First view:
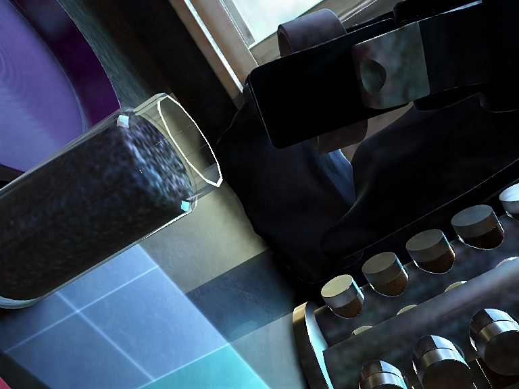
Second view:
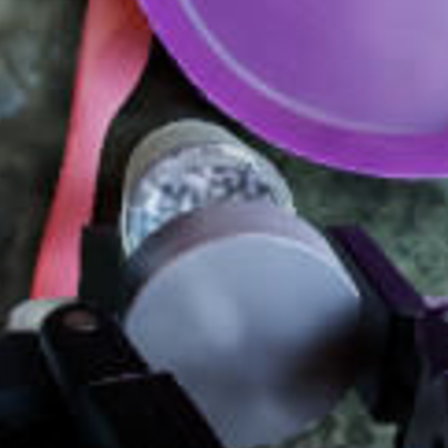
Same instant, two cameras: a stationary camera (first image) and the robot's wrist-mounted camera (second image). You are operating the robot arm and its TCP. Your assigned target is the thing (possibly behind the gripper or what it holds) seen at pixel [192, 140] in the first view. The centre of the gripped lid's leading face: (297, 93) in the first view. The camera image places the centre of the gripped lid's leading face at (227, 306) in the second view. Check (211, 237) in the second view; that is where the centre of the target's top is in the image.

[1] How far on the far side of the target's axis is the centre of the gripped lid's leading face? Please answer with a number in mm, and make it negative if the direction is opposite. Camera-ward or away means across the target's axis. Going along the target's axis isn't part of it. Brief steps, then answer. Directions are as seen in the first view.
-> The first view: leading end at (297, 93), target at (192, 140)
The second view: leading end at (227, 306), target at (211, 237)
Let g be the gap along the axis, d the offset away from the first view's camera, and s the offset downward in the first view
s ≈ 5.4 mm
In the first view it looks 37.0 mm out along the axis: 0.96 g + 0.26 d - 0.01 s = 37.0
In the second view it looks -2.5 mm across the axis (right is positive): 0.87 d - 0.49 s = -2.5
Solving: g = 38.6 mm, d = 0.2 mm
Final answer: 0.2
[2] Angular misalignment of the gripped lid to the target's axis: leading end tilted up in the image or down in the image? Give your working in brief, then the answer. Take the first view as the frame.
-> Leading end at (297, 93)
10 mm back along its center line: (327, 83)
If it were straight, that would be at (325, 76)
The difference has a component of 6.8 px down in the image
At about 3.16 px/mm, that's 6.8 / 3.16 = 2.2 mm
Its back end leans asin(2.2 / 10) = 13° that way, so its leading end points up in the image
Final answer: Up
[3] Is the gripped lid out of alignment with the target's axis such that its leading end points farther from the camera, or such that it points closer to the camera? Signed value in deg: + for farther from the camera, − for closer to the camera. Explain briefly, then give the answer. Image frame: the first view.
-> If it were straight, the gripped lid would be seen about 92° from end-on
It's seen about 98° from end-on
Its back end leans 98 - 92 = 6° farther from the camera, so its leading end points closer to the camera
Final answer: -6
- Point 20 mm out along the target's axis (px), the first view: (241, 109)
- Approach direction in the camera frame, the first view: [-0.85, 0.49, 0.19]
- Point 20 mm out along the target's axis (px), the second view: (220, 256)
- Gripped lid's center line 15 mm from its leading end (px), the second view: (242, 349)
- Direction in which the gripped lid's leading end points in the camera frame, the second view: [0.01, -0.40, 0.92]
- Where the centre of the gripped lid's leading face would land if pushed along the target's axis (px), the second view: (210, 259)
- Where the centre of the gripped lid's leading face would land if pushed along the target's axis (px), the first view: (201, 153)
